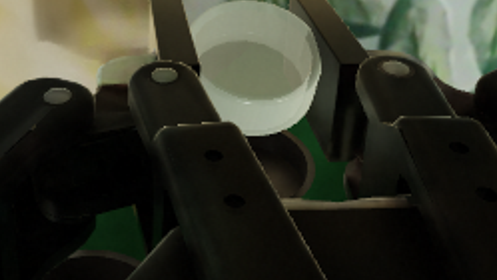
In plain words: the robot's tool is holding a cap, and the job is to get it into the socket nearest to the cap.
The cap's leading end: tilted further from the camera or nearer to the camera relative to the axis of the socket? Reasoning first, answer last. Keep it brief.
If it were straight, the cap would be seen about 57° from end-on
It's seen about 39° from end-on
Its back end leans 57 - 39 = 18° nearer to the camera, so its leading end points further from the camera
Final answer: Further
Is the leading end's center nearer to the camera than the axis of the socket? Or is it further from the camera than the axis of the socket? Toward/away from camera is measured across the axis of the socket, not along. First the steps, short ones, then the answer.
Leading end at (246, 83), socket at (239, 160)
Gap along the axis ≈ 23.3 mm
Pushed straight in, it lands at (241, 169)
Its miss has a component of 8.6 px nearer to the camera
Scale that way ≈ 2.82 px/mm
Offset = 8.6 / 2.82 = 3.0 mm
Final answer: Nearer
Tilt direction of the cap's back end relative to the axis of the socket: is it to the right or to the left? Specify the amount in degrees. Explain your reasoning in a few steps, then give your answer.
Leading end at (246, 83)
10 mm back along its center line: (252, 52)
If it were straight, that would be at (249, 42)
The difference has a component of 3.7 px to the right
At about 4.92 px/mm, that's 3.7 / 4.92 = 0.8 mm
Its back end leans asin(0.8 / 10) = 5° that way, so its leading end points to the left
Final answer: 5° right
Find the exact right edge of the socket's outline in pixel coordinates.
(307, 167)
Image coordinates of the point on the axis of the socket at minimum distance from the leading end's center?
(244, 75)
